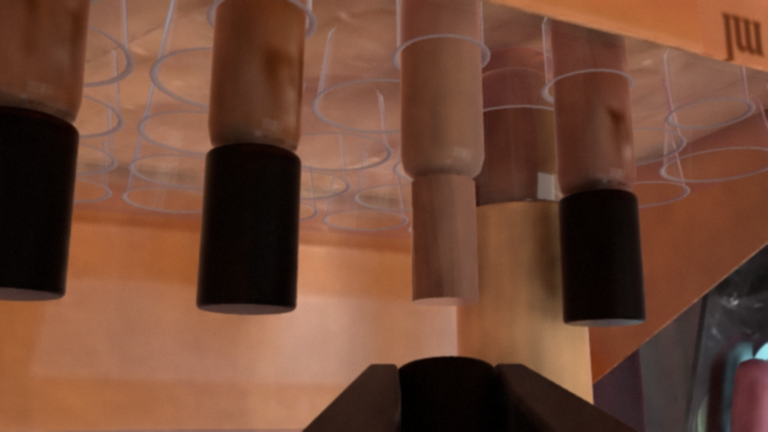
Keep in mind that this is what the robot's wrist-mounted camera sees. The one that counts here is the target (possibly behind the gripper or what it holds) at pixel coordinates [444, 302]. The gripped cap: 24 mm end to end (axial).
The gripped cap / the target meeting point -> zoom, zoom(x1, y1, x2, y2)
zoom(320, 172, 580, 432)
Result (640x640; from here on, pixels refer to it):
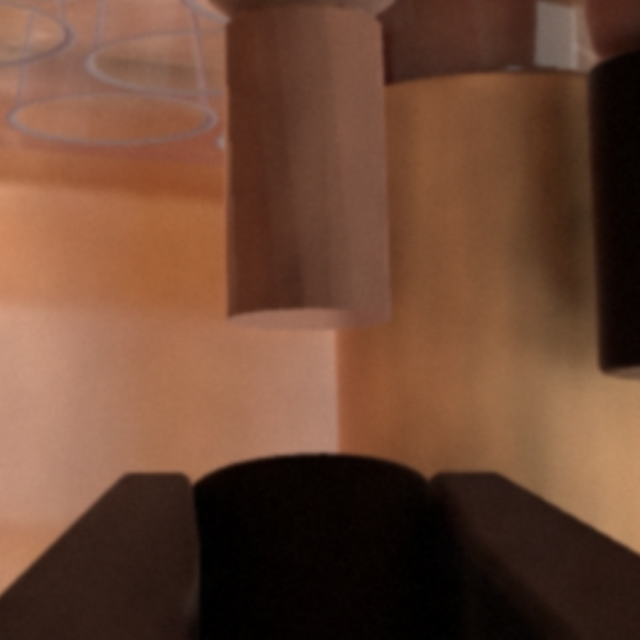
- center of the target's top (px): x=307, y=320
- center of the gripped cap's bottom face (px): x=309, y=486
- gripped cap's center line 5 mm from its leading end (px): x=313, y=569
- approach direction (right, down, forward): [0.00, -0.97, 0.25]
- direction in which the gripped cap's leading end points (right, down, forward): [-0.01, -0.88, 0.47]
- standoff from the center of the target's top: 11.3 mm
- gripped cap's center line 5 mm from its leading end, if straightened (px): x=310, y=571
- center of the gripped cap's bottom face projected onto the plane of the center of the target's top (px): x=305, y=300
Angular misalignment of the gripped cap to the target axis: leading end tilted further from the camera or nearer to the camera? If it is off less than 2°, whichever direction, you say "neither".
further
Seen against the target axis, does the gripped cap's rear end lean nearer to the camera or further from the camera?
nearer
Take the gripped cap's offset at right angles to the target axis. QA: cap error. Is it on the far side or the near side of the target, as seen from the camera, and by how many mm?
Near side, 9.5 mm
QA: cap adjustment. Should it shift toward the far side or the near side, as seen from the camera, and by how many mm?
Far side, 9.5 mm
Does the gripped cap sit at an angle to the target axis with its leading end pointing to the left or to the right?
left
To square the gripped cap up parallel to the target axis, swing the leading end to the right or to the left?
right
